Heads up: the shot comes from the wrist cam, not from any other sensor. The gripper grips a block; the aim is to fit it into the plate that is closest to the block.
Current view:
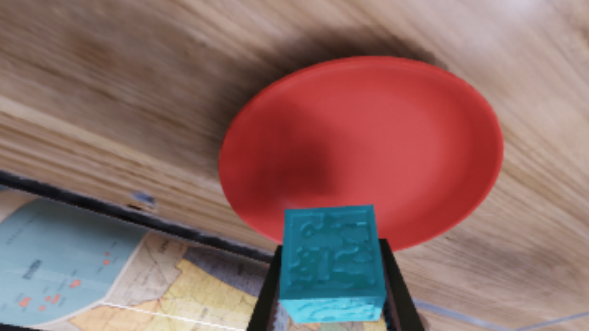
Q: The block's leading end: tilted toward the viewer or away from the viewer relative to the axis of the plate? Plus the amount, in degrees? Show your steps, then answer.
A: If it were straight, the block would be seen about 56° from end-on
It's seen about 62° from end-on
Its tail end leans 62 - 56 = 6° away from the viewer, so its leading end points toward the viewer
Answer: 6° toward

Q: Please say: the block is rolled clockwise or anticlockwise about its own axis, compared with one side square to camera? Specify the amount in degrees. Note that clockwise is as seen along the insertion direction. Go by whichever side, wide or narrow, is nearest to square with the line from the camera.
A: 2° anticlockwise

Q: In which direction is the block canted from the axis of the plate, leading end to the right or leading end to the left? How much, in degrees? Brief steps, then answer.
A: Leading end at [331, 228]
50 mm back along its center line: [334, 311]
If it were straight, that would be at [333, 308]
The difference has a component of 1.0 px to the right
At about 1.9 px/mm, that's 1.0 / 1.9 = 0.5 mm
Its tail end leans asin(0.5 / 50) = 1° that way, so its leading end points to the left
Answer: 1° left

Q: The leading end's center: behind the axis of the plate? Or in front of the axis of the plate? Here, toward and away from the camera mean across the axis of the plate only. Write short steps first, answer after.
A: Leading end at [331, 228], plate at [356, 192]
Gap along the axis ≈ 18.5 mm
Pushed straight in, it lands at [330, 205]
Its miss has a component of 11.5 px away from the viewer
Scale that way ≈ 0.97 px/mm
Offset = 11.5 / 0.97 = 11.9 mm
Answer: behind
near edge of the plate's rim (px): [356, 64]
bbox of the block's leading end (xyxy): [285, 204, 373, 247]
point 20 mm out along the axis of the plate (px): [359, 217]
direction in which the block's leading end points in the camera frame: [-0.02, -0.81, 0.58]
